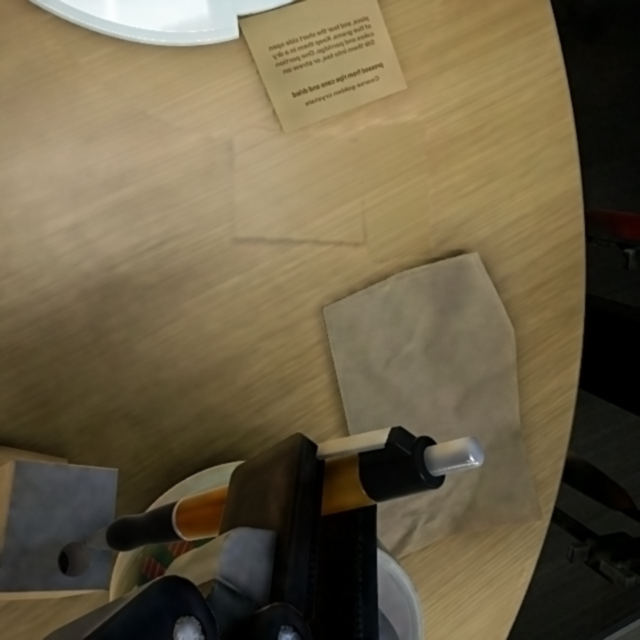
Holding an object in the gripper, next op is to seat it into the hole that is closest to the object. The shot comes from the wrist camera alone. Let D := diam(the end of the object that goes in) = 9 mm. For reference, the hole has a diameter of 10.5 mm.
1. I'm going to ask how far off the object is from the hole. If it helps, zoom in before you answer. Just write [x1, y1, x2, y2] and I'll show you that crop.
[50, 490, 170, 610]
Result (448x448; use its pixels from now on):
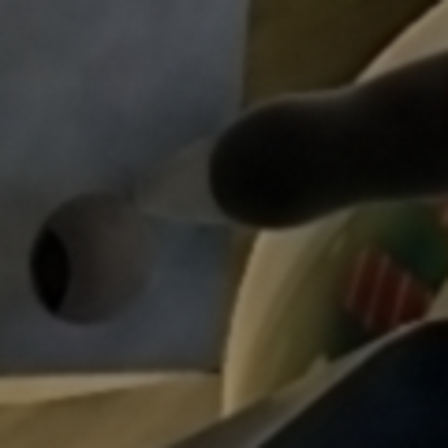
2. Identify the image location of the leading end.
(147, 195)
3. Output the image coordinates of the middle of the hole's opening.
(93, 258)
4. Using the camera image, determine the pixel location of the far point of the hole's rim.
(154, 241)
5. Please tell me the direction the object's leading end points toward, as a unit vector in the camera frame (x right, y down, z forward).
[-0.74, 0.34, 0.59]
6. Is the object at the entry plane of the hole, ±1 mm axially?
yes
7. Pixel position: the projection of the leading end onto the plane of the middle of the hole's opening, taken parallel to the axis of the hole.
(143, 196)
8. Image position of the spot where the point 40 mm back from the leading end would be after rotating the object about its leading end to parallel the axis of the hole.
(379, 129)
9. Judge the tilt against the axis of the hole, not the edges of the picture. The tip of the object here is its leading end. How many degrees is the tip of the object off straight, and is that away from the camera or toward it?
4.8°, toward the camera
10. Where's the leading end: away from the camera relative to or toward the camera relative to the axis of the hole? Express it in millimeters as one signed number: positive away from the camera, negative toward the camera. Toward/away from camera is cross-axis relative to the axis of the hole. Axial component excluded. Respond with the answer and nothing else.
4.9
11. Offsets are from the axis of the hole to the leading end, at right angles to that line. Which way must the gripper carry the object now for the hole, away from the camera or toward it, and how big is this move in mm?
Toward the camera, 4.9 mm.
